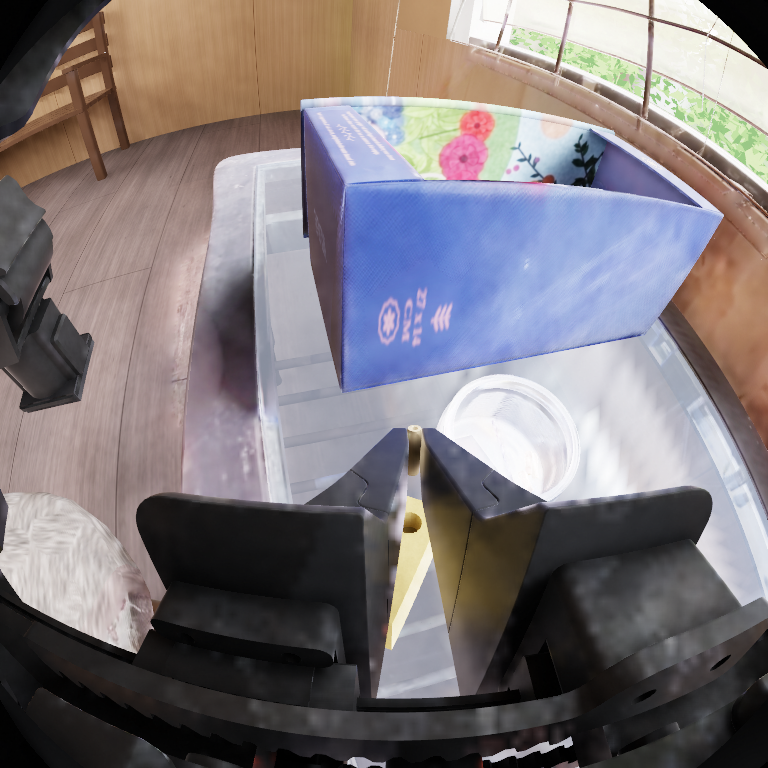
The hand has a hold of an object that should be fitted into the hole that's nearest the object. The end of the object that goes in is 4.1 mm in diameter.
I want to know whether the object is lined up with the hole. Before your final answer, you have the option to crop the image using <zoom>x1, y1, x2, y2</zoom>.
<zoom>360, 410, 540, 590</zoom>
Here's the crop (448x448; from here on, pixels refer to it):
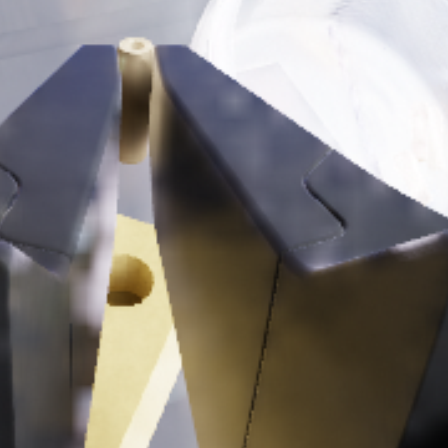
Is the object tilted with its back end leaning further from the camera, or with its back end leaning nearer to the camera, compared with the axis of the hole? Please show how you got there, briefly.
Leading end at (130, 155)
10 mm back along its center line: (134, 86)
If it were straight, that would be at (133, 97)
The difference has a component of 12.1 px further from the camera
At about 6.04 px/mm, that's 12.1 / 6.04 = 2.0 mm
Its back end leans asin(2.0 / 10) = 12° that way, so its leading end points nearer to the camera
Answer: Further
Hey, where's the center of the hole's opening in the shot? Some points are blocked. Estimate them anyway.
(121, 280)
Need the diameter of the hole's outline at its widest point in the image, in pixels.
65 px
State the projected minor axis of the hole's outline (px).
52 px
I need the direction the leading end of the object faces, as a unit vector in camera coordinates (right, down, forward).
[0.00, 0.92, 0.39]
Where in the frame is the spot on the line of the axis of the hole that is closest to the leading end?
(128, 159)
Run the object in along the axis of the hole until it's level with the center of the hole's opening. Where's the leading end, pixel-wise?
(123, 276)
